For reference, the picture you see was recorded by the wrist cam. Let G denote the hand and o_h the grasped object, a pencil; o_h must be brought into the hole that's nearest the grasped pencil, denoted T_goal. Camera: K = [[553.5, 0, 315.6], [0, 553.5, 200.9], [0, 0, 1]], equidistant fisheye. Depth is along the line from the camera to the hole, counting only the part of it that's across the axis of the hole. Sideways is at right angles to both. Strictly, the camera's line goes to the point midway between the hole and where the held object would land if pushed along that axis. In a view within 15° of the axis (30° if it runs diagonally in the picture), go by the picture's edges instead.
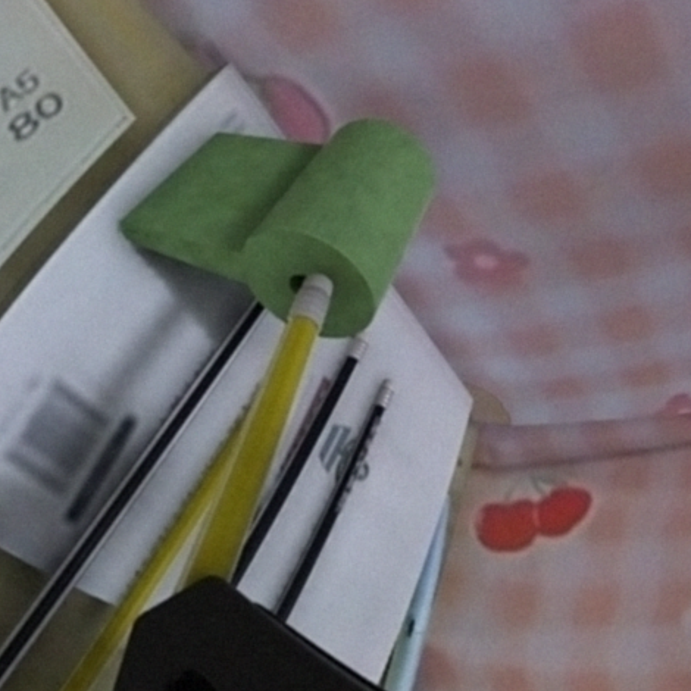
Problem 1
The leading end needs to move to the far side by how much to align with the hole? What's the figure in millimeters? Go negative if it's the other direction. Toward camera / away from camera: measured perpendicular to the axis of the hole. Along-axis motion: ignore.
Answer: 6
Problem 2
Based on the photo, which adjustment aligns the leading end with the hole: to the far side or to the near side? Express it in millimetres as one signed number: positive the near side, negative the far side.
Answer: -6
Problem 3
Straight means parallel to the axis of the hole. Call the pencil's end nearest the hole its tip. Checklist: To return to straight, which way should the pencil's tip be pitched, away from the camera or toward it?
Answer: The tip should be pitched 10.6° toward the camera.
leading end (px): (319, 283)
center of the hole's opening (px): (305, 288)
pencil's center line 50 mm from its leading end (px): (248, 468)
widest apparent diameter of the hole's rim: 36 px
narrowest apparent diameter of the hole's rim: 22 px
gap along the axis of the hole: 1 mm
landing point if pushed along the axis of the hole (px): (321, 280)
